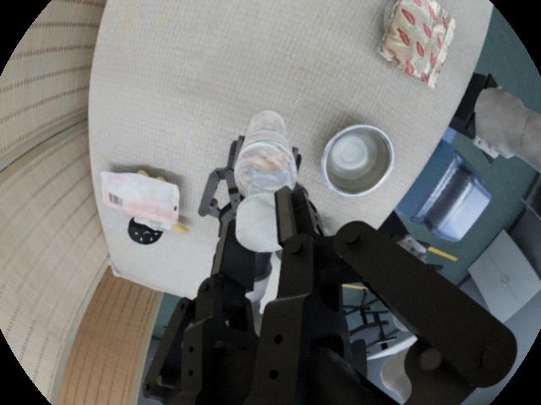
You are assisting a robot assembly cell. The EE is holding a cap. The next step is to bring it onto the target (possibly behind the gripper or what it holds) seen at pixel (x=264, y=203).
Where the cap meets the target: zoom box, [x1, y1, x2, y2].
[190, 110, 350, 270]
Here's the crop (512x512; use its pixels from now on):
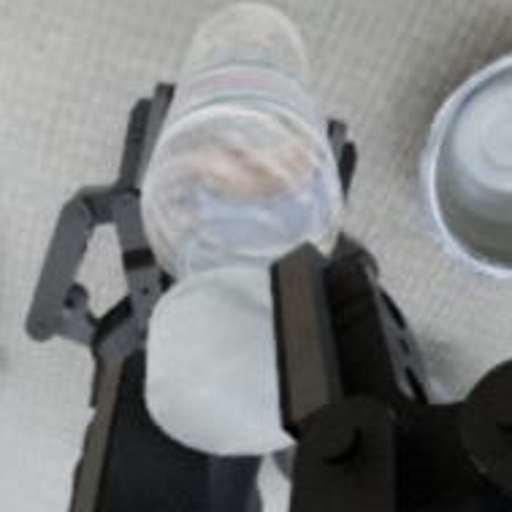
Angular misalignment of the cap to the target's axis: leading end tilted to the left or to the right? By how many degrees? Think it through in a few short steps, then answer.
Leading end at [236, 334]
10 mm back along its center line: [237, 376]
If it were straight, that would be at [235, 373]
The difference has a component of 2.5 px to the right
At about 6.11 px/mm, that's 2.5 / 6.11 = 0.4 mm
Its back end leans asin(0.4 / 10) = 2° that way, so its leading end points to the left
So: left, 2 degrees
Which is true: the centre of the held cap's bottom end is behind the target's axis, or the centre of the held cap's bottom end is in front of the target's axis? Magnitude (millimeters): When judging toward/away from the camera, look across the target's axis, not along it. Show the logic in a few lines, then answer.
Leading end at [236, 334], target at [238, 300]
Gap along the axis ≈ 30.6 mm
Pushed straight on, it lands at [238, 243]
Its miss has a component of 56.7 px toward the viewer
Scale that way ≈ 3.76 px/mm
Offset = 56.7 / 3.76 = 15.1 mm
So: in front, 15.1 mm
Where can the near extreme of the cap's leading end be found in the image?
[238, 265]
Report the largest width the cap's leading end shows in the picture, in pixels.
174 px
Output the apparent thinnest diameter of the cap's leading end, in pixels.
125 px
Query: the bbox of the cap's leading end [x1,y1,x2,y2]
[149, 266, 323, 391]
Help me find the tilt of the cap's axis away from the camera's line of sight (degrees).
44 degrees
